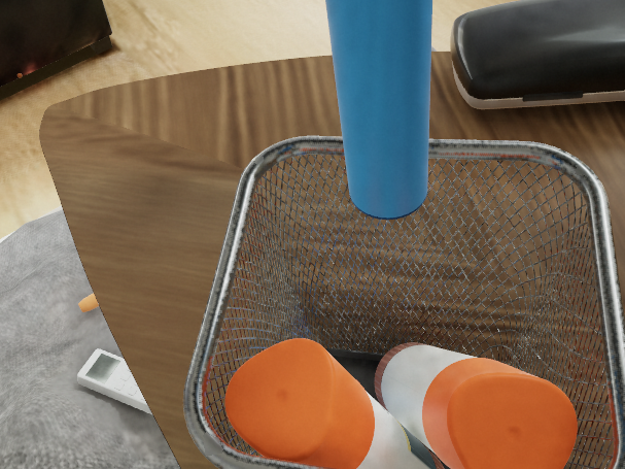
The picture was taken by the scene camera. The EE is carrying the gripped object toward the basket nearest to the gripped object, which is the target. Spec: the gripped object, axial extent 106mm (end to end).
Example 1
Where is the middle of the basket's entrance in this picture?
[403, 287]
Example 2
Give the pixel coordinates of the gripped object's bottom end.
[387, 189]
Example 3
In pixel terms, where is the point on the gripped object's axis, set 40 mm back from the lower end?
[381, 50]
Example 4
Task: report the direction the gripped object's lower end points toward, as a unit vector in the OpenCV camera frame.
[0.19, 0.65, 0.73]
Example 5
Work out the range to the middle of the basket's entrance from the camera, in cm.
18.7 cm
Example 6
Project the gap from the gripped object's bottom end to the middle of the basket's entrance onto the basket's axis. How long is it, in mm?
28.5 mm
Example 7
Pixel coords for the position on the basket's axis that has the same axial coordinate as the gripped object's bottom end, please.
[403, 218]
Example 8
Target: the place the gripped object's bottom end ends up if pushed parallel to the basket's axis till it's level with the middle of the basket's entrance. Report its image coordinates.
[389, 258]
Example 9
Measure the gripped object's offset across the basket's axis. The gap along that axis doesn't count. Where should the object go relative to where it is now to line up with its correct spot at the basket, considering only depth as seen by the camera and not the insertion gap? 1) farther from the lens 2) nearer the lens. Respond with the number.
2
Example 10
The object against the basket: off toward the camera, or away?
away
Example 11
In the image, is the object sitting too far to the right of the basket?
No
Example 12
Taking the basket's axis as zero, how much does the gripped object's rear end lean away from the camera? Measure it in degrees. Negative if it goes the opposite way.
1
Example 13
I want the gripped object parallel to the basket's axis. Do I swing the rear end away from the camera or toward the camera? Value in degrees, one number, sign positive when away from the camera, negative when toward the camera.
-1
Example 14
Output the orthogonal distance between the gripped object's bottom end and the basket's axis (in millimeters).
8.8 mm
